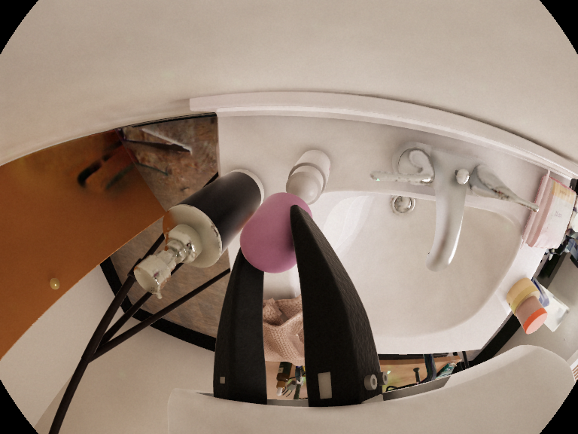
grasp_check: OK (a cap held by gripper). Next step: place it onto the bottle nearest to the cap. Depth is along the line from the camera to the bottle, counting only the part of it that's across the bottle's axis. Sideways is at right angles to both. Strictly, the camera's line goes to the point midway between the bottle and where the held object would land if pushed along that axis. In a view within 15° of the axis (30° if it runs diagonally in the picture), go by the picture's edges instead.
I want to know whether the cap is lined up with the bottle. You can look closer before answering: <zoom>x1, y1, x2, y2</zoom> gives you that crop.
<zoom>230, 160, 330, 260</zoom>
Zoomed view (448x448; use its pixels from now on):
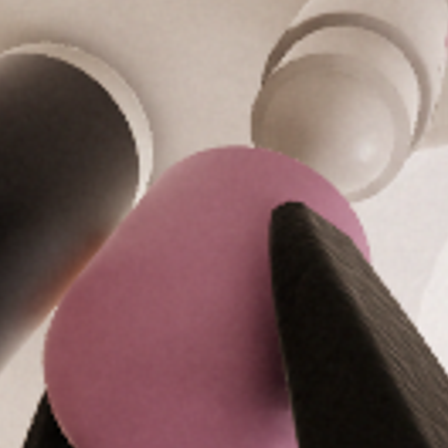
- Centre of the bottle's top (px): [320, 150]
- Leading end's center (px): [250, 257]
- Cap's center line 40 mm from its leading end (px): [161, 417]
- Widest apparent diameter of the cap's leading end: 245 px
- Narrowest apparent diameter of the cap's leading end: 204 px
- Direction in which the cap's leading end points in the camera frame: [0.25, -0.47, 0.84]
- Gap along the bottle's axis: 34 mm
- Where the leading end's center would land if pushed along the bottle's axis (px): [292, 178]
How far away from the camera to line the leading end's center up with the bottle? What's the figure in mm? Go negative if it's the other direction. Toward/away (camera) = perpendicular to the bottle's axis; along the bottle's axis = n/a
-7
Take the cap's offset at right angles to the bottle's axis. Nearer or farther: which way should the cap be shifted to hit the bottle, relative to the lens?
Nearer
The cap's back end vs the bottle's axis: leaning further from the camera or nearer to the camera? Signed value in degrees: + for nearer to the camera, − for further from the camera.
-5
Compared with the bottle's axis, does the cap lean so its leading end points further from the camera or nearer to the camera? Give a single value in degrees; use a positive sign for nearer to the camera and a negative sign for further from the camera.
5
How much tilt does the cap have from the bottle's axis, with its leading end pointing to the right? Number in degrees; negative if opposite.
1
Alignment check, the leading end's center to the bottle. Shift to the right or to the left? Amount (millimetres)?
Right, 2 mm
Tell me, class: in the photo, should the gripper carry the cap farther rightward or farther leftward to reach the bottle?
It should carry it farther rightward.
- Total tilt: 5°
